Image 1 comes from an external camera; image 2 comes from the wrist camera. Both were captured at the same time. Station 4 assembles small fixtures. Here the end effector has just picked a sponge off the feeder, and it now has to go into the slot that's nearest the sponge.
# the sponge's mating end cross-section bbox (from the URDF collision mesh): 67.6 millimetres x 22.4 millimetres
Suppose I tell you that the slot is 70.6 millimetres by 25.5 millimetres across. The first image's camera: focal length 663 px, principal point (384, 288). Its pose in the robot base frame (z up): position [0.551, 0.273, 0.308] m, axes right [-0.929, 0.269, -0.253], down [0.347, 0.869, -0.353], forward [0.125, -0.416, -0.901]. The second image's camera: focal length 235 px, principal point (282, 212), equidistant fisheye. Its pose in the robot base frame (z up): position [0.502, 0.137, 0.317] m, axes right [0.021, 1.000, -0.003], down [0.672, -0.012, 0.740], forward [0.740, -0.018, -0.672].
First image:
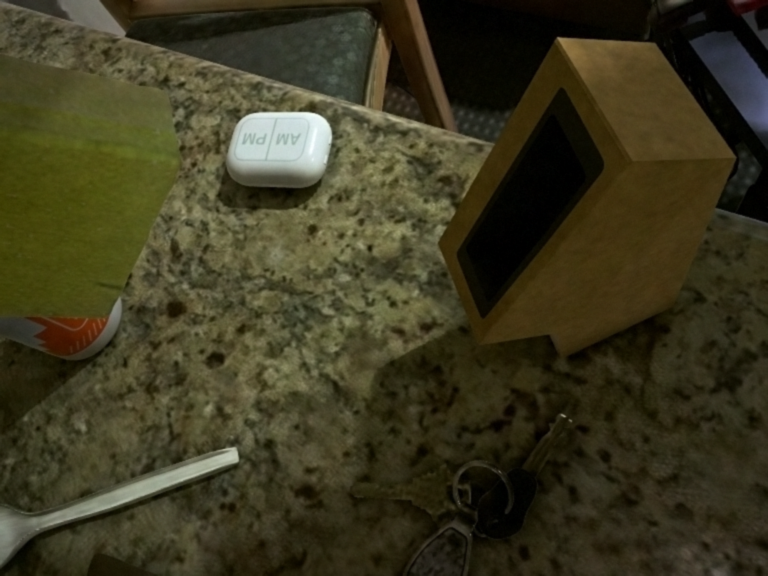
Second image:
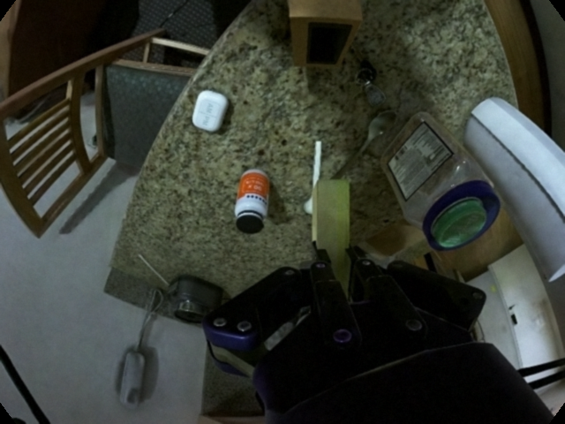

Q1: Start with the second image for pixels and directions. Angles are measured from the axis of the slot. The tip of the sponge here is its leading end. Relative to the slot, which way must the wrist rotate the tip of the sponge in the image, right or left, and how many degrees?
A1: Right, 3 degrees
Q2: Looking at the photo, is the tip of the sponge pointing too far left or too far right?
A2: It's pointing too far left.
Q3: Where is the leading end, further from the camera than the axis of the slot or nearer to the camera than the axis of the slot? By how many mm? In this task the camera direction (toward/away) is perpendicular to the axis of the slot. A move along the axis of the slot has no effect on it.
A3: 10 mm nearer
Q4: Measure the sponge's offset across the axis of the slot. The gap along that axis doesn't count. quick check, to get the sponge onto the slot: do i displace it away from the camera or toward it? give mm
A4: away from the camera, 10 mm
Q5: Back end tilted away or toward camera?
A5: toward
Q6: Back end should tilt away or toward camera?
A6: away
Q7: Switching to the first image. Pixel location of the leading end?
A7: (139, 218)
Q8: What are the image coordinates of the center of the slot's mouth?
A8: (517, 218)
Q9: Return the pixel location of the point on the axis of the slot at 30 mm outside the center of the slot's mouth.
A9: (437, 223)
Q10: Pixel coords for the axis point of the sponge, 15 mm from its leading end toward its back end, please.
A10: (75, 211)
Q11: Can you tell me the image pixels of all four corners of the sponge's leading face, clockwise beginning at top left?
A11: (172, 91), (187, 163), (112, 321), (104, 257)
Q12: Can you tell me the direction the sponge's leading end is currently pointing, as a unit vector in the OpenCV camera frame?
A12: [0.80, 0.04, 0.59]
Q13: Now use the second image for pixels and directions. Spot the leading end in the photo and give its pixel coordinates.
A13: (327, 184)
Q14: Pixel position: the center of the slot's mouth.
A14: (325, 47)
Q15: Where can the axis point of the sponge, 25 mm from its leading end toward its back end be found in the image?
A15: (328, 216)
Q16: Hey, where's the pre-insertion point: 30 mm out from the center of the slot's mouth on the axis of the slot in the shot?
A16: (327, 78)
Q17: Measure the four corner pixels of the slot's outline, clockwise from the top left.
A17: (312, 27), (347, 29), (334, 61), (309, 61)
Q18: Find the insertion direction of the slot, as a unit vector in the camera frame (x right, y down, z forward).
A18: [-0.02, -0.97, -0.26]
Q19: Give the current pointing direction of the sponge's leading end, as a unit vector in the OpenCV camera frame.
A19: [-0.01, -1.00, 0.02]
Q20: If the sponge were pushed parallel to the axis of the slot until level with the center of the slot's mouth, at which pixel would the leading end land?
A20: (324, 42)
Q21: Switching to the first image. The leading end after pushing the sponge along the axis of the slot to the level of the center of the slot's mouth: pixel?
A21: (528, 196)
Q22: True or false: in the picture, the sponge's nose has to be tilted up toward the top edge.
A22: True
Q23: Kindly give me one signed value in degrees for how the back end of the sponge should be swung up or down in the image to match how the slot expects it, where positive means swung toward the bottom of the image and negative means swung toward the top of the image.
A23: +9°
